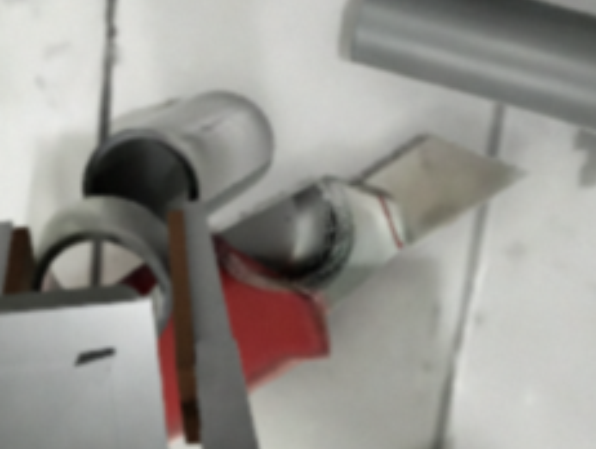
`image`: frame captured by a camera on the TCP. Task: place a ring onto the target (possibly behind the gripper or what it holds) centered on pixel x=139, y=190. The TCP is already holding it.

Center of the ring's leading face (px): (106, 256)
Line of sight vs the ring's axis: 23°
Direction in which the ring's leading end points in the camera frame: [0.09, -0.37, 0.93]
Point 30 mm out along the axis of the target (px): (76, 233)
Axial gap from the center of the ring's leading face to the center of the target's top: 14 mm
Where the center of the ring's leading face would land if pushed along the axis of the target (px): (133, 235)
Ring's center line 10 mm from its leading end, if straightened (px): (84, 272)
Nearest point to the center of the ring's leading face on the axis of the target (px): (112, 209)
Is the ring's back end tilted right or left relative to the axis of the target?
Right
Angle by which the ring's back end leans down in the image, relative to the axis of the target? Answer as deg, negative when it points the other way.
3
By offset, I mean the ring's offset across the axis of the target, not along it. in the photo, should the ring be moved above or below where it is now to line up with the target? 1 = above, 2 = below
1
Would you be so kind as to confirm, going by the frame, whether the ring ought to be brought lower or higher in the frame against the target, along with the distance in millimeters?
Higher, 10 mm
